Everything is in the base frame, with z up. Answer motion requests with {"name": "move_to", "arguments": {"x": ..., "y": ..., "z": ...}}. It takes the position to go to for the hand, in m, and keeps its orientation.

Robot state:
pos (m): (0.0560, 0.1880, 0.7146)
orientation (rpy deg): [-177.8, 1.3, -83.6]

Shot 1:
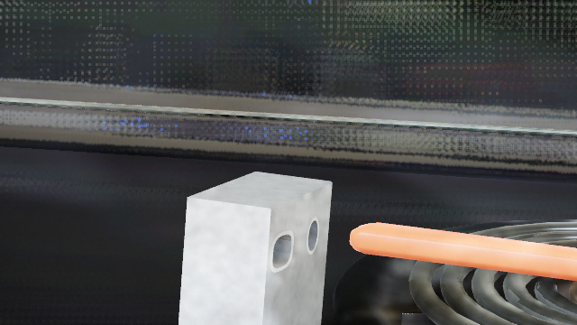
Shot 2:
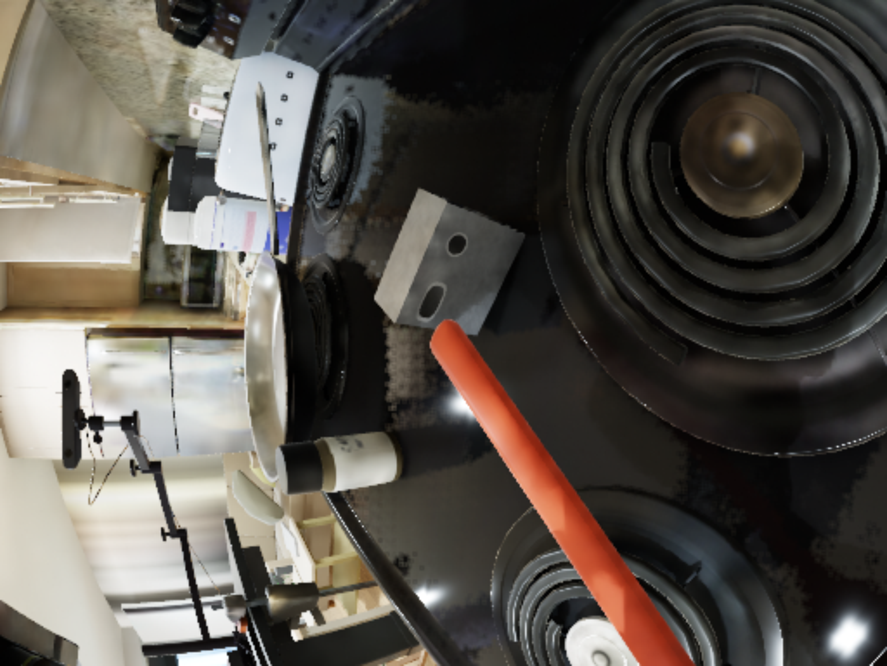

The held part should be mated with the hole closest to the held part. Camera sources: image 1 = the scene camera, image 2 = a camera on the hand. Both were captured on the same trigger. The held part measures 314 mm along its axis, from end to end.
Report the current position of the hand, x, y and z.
(0.0560, 0.1880, 0.7146)
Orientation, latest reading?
[-177.8, 1.3, -83.6]
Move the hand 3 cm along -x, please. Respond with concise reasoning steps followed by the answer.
Now at (0.0560, 0.1880, 0.7146)
Move by (-0.0300, 0.0000, 0.0000)
x: 0.0560 - 0.0300 = 0.0260
y: 0.1880 + 0.0000 = 0.1880
z: 0.7146 + 0.0000 = 0.7146
=> {"name": "move_to", "arguments": {"x": 0.0260, "y": 0.1880, "z": 0.7146}}
